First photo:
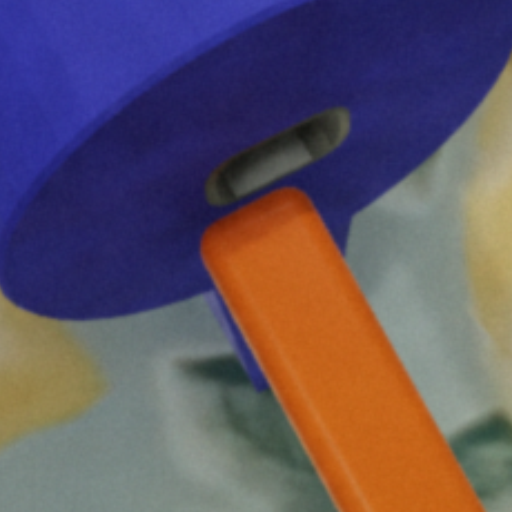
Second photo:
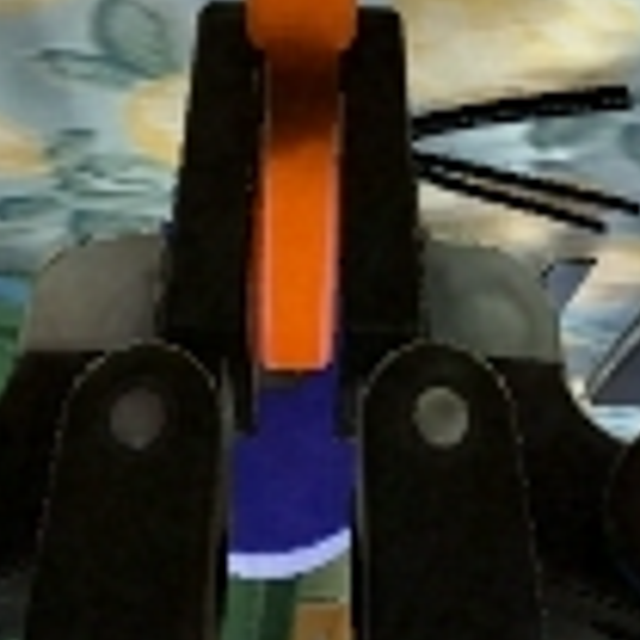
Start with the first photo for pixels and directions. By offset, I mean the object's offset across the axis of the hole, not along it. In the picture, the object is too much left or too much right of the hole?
Too much left

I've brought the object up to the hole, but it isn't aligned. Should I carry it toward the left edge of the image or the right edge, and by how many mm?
The right edge, 5 mm

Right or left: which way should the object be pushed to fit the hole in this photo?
It should be pushed to the right.

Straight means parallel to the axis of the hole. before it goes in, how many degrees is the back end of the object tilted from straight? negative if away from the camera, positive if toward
-9.4°

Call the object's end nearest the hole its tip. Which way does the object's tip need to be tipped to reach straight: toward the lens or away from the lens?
Away from the lens, by 9.4°.

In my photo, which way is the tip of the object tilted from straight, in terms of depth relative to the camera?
Toward the camera
